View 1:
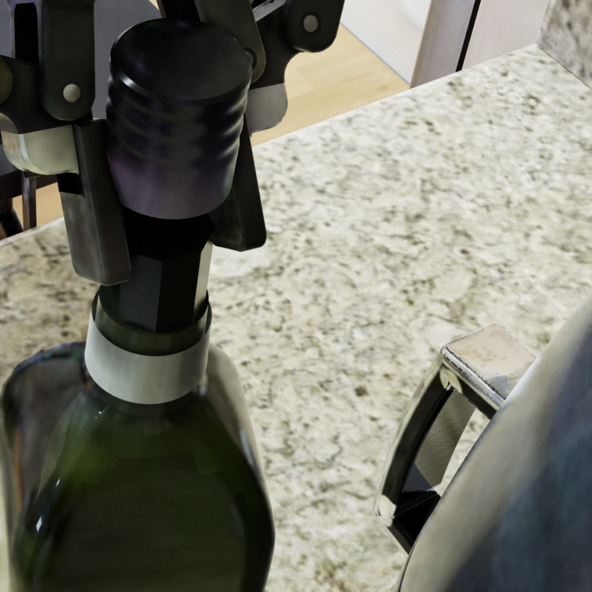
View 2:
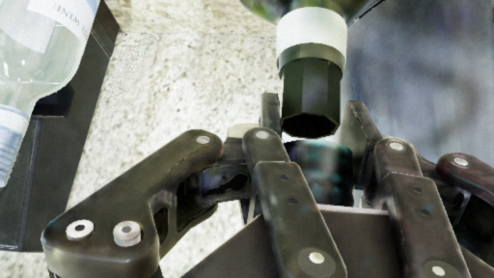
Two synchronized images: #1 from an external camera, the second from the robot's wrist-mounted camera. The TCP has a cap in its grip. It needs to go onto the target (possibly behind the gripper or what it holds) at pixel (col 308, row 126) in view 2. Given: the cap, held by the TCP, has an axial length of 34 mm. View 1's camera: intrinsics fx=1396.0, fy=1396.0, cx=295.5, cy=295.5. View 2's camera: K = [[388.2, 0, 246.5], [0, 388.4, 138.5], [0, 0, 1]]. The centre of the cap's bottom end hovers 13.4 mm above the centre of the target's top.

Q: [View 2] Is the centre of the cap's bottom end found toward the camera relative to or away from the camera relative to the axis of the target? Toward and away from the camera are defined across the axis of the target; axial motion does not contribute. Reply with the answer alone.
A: toward

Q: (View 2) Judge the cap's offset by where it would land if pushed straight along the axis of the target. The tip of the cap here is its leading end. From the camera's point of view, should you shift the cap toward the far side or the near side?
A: The far side

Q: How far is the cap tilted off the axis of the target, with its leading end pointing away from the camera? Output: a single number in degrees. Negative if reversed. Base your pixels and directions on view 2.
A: -1

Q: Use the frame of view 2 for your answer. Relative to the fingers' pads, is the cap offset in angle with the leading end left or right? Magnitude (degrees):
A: 0°
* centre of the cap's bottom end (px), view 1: (166, 173)
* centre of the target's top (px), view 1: (161, 223)
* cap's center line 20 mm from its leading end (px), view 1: (175, 107)
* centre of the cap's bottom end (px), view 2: (311, 154)
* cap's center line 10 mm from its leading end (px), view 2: (311, 179)
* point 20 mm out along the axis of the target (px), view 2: (306, 172)
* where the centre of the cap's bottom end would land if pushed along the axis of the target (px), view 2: (312, 124)
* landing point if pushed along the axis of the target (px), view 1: (162, 215)

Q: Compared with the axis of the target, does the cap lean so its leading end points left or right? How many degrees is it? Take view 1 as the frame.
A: 1° left
